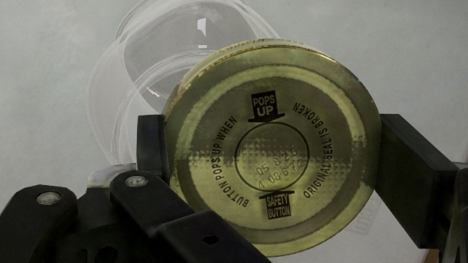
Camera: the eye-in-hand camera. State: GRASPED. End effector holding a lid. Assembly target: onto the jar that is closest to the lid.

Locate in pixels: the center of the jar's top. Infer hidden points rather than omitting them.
[207, 153]
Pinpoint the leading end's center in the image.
[263, 144]
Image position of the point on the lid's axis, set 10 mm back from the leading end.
[270, 156]
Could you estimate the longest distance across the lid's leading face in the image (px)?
217 px
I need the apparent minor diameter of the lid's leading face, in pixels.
199 px
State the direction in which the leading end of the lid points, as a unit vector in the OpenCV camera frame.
[-0.02, -0.26, 0.97]
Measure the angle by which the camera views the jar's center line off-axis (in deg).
23°
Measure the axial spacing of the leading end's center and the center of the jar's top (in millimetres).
3.7 mm
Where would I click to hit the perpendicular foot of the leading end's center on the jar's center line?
[207, 157]
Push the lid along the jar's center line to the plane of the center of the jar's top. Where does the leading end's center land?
[261, 139]
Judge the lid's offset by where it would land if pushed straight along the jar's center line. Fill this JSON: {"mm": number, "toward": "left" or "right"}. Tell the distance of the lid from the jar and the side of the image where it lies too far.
{"mm": 17.4, "toward": "right"}
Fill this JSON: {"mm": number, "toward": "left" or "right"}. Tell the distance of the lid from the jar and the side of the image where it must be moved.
{"mm": 17.4, "toward": "left"}
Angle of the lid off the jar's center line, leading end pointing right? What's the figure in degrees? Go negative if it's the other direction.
-3
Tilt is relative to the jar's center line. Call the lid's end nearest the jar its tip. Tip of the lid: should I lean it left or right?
Right.
